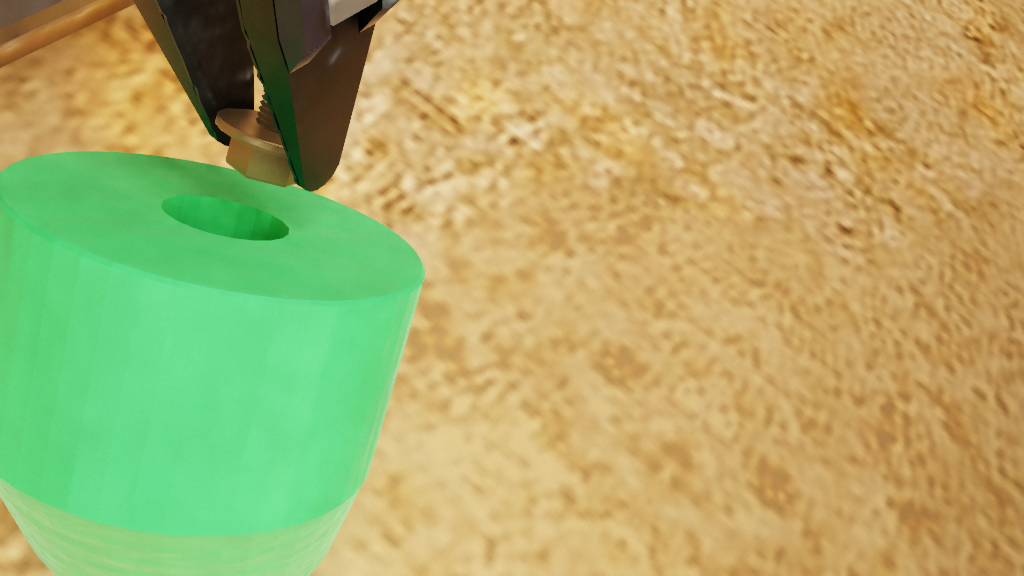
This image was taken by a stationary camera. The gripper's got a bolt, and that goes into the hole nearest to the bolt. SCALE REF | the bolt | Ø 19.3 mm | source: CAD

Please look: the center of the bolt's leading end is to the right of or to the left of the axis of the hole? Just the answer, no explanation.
Right

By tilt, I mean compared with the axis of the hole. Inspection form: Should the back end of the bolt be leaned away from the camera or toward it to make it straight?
The back end should be leaned 3° away from the camera.

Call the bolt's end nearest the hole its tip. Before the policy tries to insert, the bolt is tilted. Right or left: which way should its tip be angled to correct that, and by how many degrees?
Right, 2 degrees

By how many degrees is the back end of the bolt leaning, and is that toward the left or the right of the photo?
2°, toward the right.

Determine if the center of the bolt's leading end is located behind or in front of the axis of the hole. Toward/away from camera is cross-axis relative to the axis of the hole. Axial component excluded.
Behind

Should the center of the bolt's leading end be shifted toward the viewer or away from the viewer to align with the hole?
Toward

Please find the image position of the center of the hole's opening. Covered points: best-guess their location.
(226, 217)

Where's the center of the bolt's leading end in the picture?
(264, 173)

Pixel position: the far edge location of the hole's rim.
(231, 200)

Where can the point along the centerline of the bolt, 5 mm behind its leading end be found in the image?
(272, 145)

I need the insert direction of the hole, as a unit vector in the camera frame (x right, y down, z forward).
[-0.29, 0.91, 0.28]

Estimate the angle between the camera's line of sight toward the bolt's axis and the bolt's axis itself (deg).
73

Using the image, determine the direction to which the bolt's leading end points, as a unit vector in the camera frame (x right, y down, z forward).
[-0.33, 0.89, 0.32]

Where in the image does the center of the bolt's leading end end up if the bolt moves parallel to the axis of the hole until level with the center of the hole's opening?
(255, 216)

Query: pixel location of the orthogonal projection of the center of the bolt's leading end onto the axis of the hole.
(236, 172)
